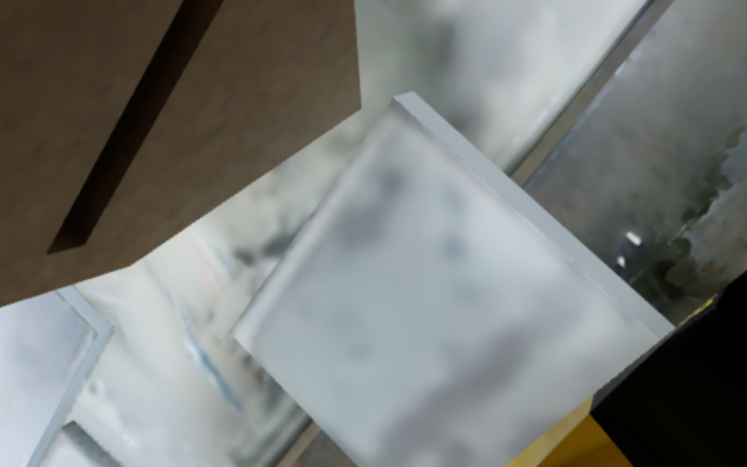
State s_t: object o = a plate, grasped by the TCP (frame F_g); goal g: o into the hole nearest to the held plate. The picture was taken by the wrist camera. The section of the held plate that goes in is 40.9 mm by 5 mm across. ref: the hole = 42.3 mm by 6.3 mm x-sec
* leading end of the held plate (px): [307, 223]
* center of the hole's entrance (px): [139, 117]
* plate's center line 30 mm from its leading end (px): [492, 403]
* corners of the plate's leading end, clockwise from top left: [386, 91], [408, 85], [250, 317], [227, 332]
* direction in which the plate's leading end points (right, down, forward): [-0.71, -0.69, 0.14]
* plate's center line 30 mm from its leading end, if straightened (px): [494, 401]
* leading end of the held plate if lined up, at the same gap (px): [267, 242]
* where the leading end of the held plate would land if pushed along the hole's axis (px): [188, 109]

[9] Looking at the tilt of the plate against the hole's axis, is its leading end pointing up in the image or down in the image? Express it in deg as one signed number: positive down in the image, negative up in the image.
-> -1

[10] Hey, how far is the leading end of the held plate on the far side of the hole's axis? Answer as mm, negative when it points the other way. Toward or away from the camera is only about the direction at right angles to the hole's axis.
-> 6.8

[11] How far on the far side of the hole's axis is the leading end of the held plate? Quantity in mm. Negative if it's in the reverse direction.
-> 6.8

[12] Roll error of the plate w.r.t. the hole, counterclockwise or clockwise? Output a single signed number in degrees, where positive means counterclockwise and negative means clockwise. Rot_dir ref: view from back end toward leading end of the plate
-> 10

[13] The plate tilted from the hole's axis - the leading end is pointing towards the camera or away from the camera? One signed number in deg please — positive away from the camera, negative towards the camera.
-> 1
